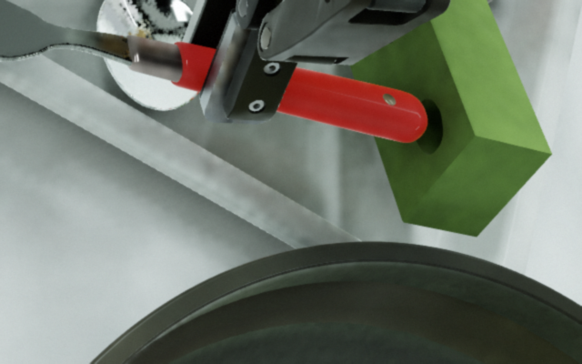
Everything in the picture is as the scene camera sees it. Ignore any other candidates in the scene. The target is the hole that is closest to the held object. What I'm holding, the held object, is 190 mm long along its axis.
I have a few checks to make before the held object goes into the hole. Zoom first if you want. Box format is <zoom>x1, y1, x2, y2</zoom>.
<zoom>270, 20, 520, 270</zoom>
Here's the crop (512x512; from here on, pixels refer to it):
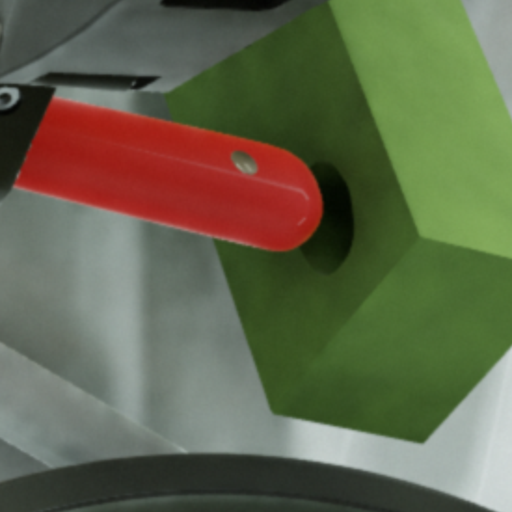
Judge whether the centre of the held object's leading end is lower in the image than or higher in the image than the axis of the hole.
higher
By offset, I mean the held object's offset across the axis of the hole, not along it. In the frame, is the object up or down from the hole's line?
It's up from the line in the frame.
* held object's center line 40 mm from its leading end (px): (91, 154)
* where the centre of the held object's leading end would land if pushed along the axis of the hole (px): (330, 212)
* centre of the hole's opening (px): (323, 217)
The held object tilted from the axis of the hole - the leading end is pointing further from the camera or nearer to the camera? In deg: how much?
0 degrees
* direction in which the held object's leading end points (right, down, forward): [0.84, 0.17, 0.51]
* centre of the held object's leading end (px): (313, 207)
